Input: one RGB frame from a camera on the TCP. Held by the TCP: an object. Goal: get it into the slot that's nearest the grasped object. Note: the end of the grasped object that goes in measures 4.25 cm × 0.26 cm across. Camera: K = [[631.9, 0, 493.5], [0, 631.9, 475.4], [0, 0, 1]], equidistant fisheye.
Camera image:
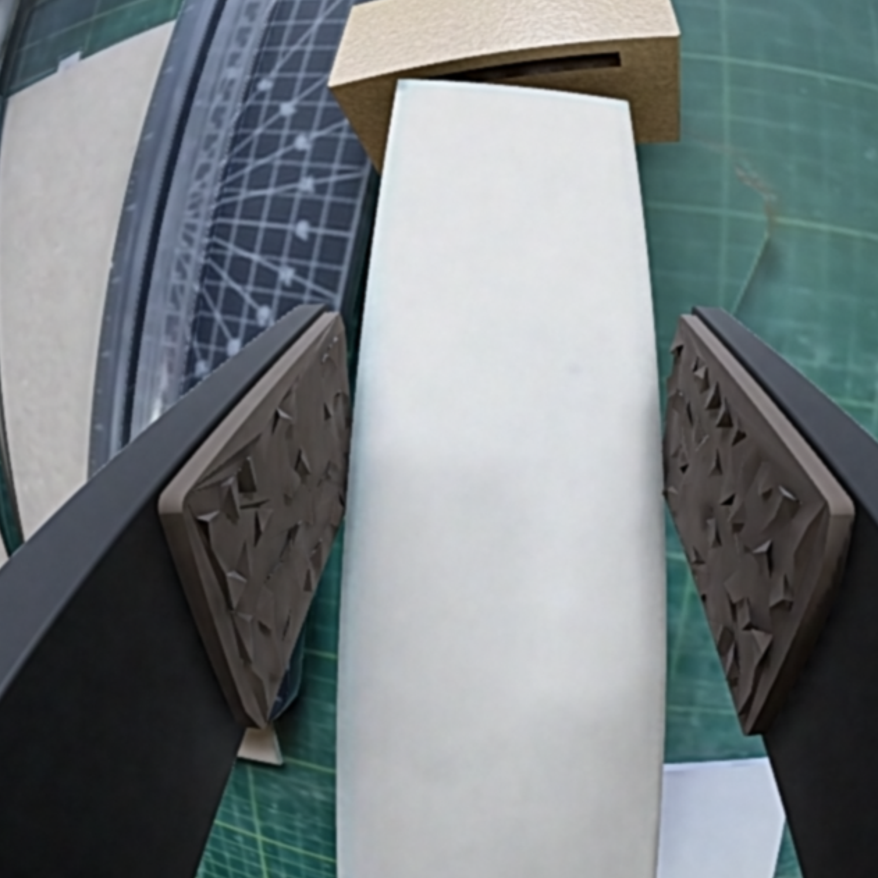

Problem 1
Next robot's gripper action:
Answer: Twist the object 17 deg counterclockwise, as seen from its rear end. Move the object 4.0 mm farther from the camera. Then guide it straight in.
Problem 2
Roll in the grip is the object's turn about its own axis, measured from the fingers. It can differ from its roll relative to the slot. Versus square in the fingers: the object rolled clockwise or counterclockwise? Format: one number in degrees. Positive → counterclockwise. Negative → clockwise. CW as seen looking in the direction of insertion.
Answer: -6
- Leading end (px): (513, 88)
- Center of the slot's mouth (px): (511, 70)
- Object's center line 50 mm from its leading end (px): (511, 314)
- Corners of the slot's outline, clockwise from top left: (404, 81), (620, 51), (621, 66), (410, 95)
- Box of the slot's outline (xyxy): [404, 51, 621, 95]
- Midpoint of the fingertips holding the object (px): (509, 398)
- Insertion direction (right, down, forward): [0.03, -0.96, 0.26]
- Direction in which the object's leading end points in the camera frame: [0.02, -0.96, 0.27]
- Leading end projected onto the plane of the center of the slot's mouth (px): (513, 55)
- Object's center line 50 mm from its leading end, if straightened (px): (510, 314)
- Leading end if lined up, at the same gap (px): (510, 104)
